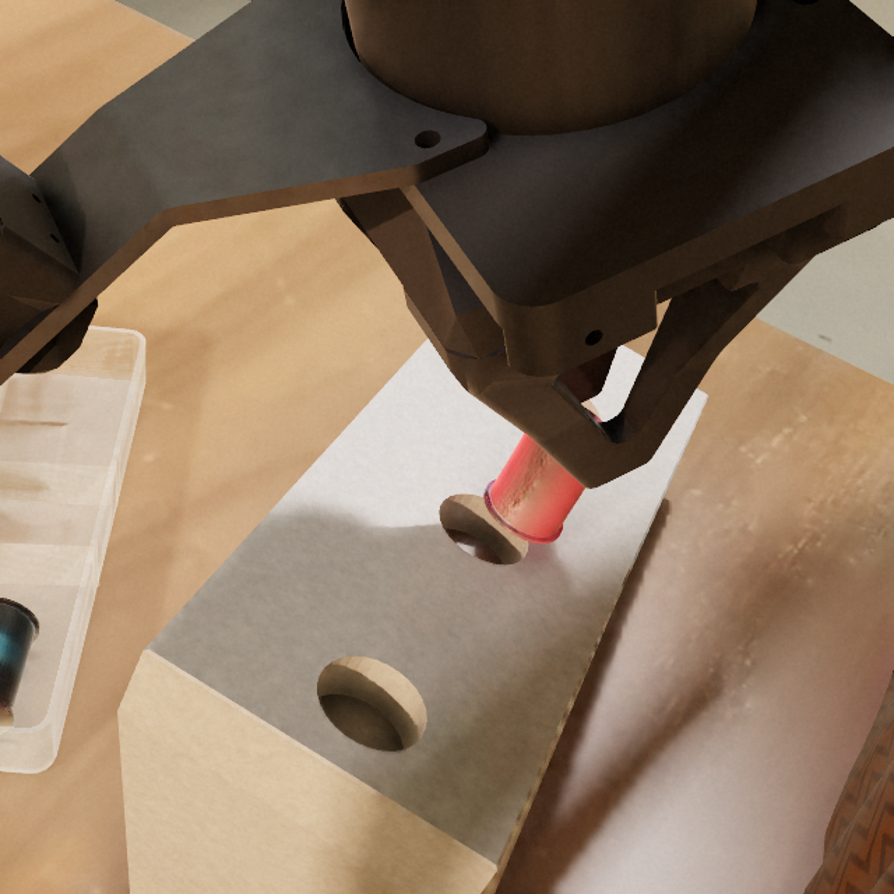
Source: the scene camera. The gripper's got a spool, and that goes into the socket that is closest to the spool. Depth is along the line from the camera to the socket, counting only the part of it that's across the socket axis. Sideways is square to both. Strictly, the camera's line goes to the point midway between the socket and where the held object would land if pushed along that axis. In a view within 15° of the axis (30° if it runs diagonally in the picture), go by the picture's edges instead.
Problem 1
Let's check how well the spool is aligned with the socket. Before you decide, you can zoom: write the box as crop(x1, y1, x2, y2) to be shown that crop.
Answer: crop(330, 380, 600, 650)
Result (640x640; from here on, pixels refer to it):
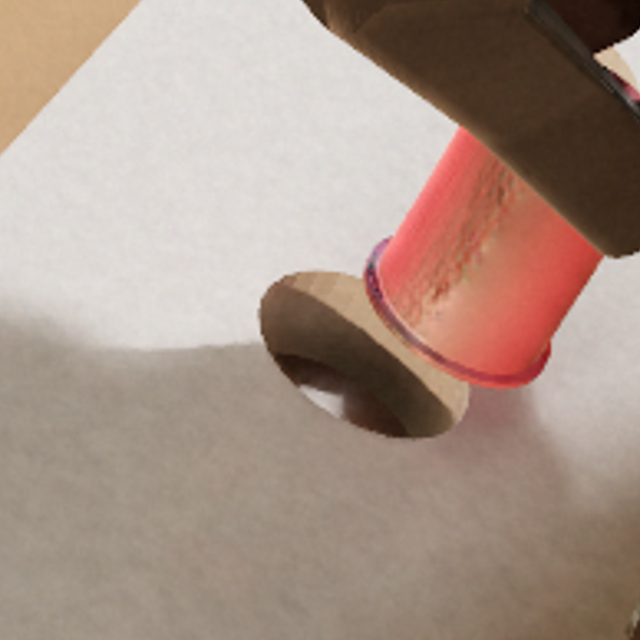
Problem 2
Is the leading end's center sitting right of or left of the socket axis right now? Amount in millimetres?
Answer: 5.0 mm right
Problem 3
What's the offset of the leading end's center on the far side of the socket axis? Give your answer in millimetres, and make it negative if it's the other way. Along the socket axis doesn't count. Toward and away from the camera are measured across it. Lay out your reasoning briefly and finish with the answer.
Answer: Leading end at [454, 317], socket at [365, 352]
Gap along the axis ≈ 3.9 mm
Pushed straight in, it lands at [435, 349]
Its miss has a component of 38.5 px farther from the camera
Scale that way ≈ 6.76 px/mm
Offset = 38.5 / 6.76 = 5.7 mm
Answer: +5.7
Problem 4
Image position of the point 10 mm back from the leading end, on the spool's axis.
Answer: [506, 232]
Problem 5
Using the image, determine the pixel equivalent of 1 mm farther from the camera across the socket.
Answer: 6.9
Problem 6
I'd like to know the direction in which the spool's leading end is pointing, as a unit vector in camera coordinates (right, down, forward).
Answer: [-0.41, 0.73, 0.55]
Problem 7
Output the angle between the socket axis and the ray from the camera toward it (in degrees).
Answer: 55
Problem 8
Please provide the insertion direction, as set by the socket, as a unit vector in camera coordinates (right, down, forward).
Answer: [-0.39, 0.74, 0.55]
